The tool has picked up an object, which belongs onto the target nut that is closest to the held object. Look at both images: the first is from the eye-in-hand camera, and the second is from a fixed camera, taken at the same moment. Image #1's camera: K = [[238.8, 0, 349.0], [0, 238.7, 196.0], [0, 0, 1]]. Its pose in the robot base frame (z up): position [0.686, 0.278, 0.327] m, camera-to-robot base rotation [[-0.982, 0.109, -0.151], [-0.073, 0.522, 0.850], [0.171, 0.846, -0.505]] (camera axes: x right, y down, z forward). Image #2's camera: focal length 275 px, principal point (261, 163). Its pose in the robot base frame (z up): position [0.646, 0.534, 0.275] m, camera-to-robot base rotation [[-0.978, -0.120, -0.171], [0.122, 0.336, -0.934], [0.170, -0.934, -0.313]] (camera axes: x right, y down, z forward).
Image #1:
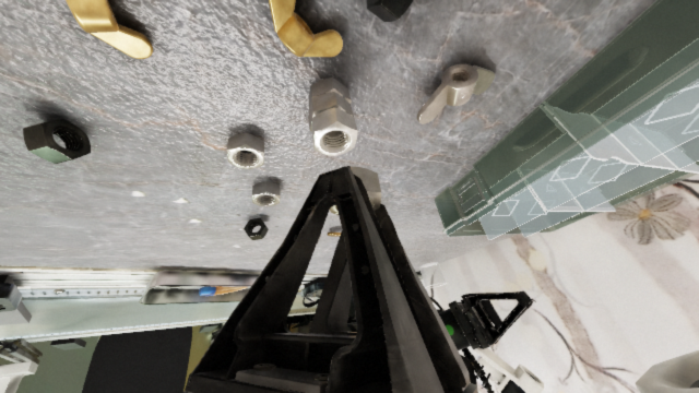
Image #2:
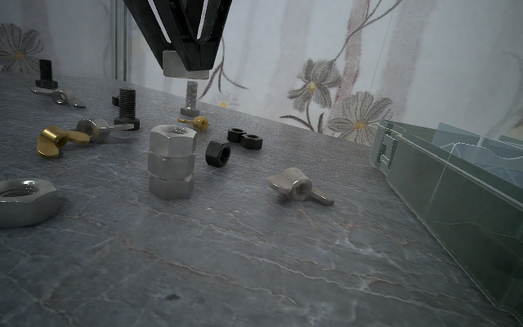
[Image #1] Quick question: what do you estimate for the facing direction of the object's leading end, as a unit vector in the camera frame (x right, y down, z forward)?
[-0.09, -0.85, 0.53]
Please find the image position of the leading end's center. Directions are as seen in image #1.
(352, 182)
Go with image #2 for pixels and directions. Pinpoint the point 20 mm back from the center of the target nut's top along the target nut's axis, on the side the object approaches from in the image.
(177, 94)
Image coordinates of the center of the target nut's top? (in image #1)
(335, 141)
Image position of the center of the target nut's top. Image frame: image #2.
(175, 129)
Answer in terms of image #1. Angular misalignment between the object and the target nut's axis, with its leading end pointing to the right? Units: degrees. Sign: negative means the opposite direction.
4.8
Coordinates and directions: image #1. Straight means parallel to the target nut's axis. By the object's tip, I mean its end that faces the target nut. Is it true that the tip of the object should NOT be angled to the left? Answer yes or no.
no
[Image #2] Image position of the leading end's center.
(186, 77)
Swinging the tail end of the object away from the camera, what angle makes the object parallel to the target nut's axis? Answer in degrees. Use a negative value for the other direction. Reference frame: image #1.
1.7
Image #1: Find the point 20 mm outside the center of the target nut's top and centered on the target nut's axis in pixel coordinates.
(341, 170)
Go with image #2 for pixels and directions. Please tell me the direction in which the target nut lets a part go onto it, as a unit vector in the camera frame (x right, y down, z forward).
[-0.17, 0.93, 0.31]
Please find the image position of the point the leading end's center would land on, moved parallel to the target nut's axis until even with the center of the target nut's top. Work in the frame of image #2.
(182, 129)
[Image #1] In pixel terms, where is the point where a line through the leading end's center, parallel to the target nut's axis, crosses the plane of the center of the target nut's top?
(342, 137)
